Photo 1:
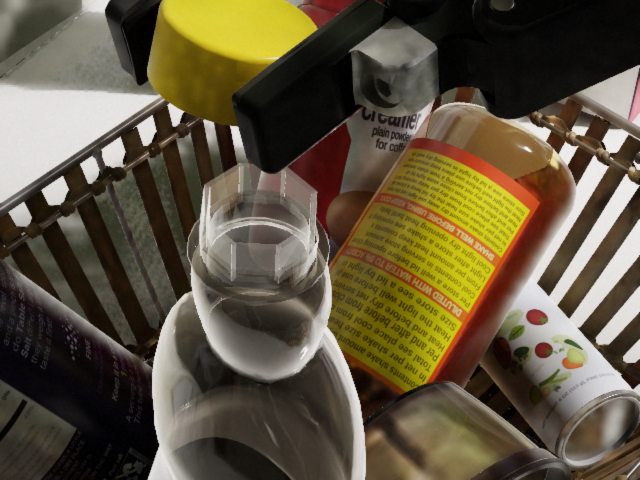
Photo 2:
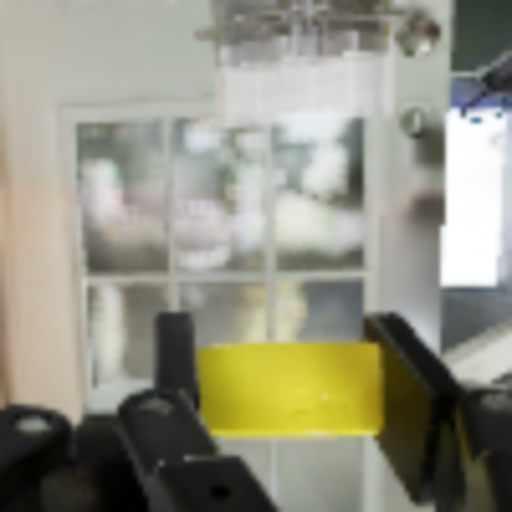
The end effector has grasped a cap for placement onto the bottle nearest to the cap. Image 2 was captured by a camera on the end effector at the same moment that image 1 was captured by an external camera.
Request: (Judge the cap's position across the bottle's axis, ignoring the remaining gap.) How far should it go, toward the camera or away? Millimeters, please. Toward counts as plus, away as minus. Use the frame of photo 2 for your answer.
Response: +7.8 mm
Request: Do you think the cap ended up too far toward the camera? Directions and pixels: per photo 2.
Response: No
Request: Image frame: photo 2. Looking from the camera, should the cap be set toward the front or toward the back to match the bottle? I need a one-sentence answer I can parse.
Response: It should be set toward the front.
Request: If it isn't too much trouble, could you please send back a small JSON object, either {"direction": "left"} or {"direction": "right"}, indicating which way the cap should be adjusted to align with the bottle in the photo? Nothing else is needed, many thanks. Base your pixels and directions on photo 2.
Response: {"direction": "right"}
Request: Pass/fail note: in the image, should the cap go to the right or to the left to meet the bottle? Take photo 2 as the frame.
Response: To the right
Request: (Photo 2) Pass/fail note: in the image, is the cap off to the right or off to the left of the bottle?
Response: Off to the left
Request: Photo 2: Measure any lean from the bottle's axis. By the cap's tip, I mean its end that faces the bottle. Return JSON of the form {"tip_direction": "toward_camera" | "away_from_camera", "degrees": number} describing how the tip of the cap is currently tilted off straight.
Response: {"tip_direction": "away_from_camera", "degrees": 18}
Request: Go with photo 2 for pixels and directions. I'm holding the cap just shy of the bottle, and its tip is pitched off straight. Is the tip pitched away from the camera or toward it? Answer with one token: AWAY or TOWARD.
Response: AWAY
